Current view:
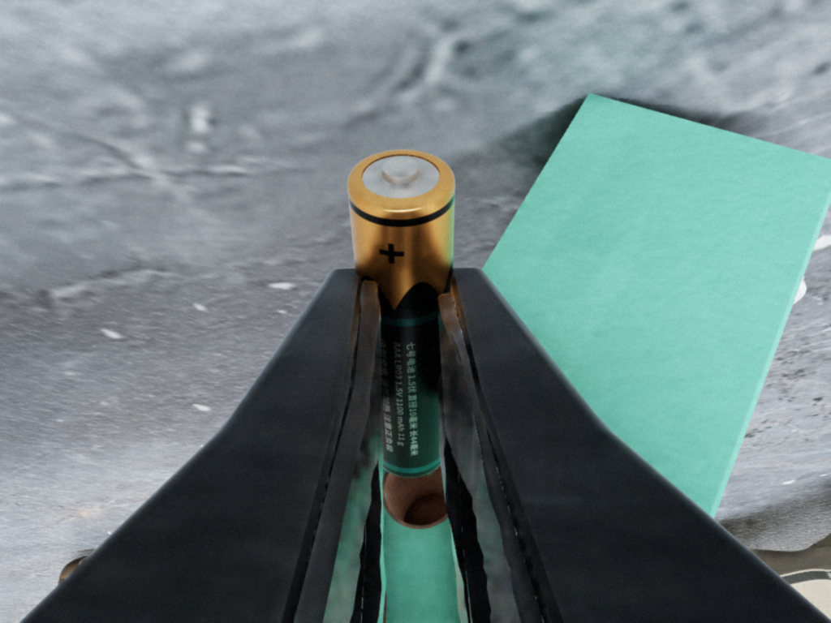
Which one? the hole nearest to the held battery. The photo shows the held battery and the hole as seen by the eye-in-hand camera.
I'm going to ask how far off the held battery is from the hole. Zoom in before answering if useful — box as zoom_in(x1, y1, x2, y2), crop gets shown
zoom_in(170, 203, 590, 623)
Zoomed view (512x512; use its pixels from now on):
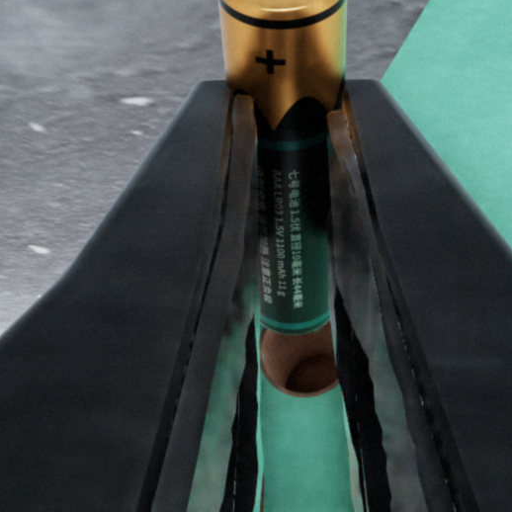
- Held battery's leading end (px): [293, 299]
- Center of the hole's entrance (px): [305, 347]
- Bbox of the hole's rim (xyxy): [261, 305, 350, 392]
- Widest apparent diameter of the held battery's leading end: 92 px
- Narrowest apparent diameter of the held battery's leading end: 76 px
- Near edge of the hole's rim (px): [321, 389]
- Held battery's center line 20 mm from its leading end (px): [289, 176]
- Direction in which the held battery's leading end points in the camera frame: [0.02, 0.72, 0.69]
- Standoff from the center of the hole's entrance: 11 mm
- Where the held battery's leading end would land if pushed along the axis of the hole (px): [305, 332]
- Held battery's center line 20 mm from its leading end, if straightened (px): [265, 222]
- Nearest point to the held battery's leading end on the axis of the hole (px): [293, 316]

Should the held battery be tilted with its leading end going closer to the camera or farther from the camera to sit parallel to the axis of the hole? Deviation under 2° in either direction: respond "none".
Farther

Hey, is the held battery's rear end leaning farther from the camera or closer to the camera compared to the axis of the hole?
Farther

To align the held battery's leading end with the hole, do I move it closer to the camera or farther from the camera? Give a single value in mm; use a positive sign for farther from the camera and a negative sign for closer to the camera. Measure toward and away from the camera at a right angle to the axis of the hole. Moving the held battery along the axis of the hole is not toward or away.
-2

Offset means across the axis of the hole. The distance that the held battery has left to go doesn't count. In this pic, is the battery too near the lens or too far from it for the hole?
Too far
